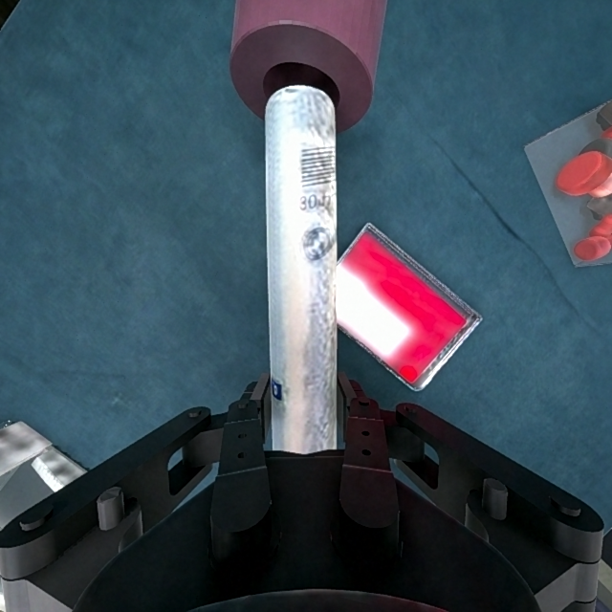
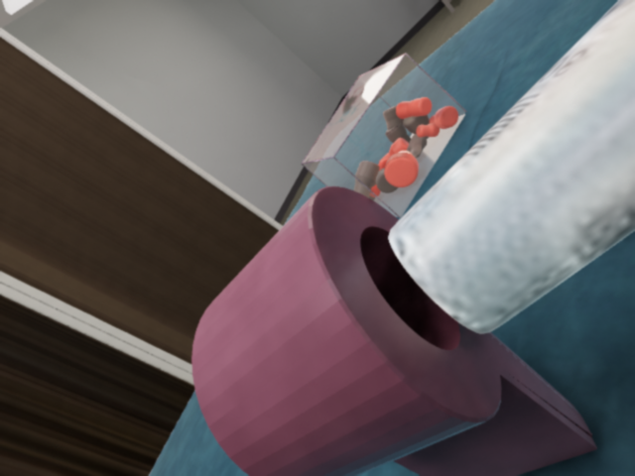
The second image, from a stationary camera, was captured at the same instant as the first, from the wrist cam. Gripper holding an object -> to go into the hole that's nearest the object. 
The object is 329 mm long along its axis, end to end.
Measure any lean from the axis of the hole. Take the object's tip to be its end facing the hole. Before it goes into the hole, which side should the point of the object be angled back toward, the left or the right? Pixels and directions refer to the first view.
It should be angled back toward the right.
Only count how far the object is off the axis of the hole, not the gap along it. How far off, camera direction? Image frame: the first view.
3.8 mm too far from the camera.
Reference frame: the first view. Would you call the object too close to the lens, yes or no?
No
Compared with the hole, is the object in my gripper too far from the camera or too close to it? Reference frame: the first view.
It's too far from the camera.
